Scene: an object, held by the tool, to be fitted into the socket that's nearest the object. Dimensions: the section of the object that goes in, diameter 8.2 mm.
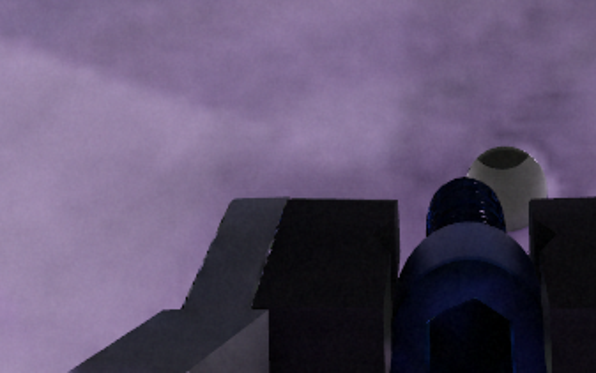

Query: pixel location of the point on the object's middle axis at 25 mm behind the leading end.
(468, 341)

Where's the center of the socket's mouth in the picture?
(506, 189)

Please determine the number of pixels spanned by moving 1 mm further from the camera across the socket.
9.3

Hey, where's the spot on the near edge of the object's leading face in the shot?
(463, 174)

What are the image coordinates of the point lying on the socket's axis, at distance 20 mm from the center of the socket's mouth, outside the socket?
(518, 308)

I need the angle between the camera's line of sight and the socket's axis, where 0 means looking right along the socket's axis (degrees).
27°

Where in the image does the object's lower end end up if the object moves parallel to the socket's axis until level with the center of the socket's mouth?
(465, 192)

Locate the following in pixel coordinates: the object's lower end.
(465, 217)

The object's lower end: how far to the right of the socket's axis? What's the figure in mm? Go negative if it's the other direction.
-4.6

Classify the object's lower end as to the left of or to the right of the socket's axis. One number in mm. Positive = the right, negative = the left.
-4.6

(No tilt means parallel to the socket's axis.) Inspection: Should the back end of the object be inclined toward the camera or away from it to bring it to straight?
The back end should be inclined 9° away from the camera.

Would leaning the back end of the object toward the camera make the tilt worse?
Yes

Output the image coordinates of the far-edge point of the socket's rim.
(508, 231)

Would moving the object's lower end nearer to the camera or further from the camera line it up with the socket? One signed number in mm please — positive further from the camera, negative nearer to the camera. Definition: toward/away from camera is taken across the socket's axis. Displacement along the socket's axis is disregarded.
-0.2

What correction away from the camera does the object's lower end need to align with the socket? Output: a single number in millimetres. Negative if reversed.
-0.2
